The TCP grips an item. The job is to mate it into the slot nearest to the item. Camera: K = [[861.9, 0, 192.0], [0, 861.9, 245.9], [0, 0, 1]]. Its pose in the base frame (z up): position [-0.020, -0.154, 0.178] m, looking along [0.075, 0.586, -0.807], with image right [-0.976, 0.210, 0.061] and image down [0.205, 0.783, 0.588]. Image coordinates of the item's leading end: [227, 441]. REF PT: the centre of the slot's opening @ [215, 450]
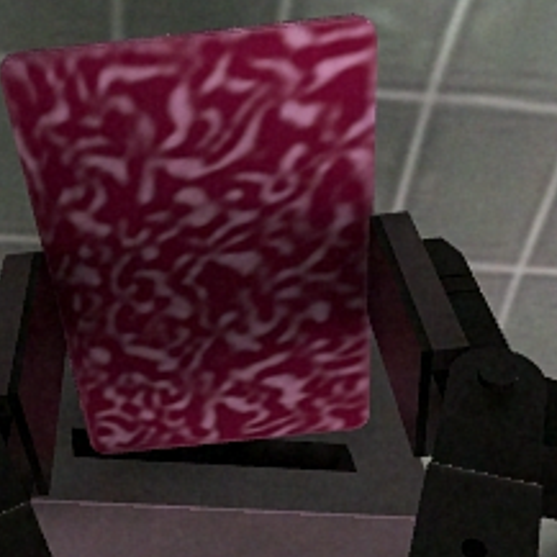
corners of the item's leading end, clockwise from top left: [96, 450], [360, 424], [363, 432], [96, 458]
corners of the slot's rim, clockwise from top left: [71, 427], [349, 444], [357, 472], [70, 456]
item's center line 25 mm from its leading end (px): [217, 351]
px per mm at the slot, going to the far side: 3.4
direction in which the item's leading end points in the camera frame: [0.10, 0.81, 0.57]
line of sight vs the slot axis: 42 degrees
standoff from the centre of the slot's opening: 10.3 mm
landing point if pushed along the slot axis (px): [219, 473]
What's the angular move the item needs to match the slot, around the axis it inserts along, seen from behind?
2 degrees counterclockwise
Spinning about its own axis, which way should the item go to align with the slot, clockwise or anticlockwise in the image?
It should go anticlockwise.
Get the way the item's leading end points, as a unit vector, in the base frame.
[0.11, 0.99, 0.02]
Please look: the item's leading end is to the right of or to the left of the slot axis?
right
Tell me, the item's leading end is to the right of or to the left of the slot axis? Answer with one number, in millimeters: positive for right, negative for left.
2.1
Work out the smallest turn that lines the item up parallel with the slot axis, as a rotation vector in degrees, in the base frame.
[-1, 0, -15]
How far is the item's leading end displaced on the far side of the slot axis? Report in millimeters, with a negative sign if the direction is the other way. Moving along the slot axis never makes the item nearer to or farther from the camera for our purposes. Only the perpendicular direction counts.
-6.1
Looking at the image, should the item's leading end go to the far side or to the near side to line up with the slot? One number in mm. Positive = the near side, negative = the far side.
-6.1
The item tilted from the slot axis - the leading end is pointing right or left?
right
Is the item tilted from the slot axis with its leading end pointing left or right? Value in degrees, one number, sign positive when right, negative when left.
15
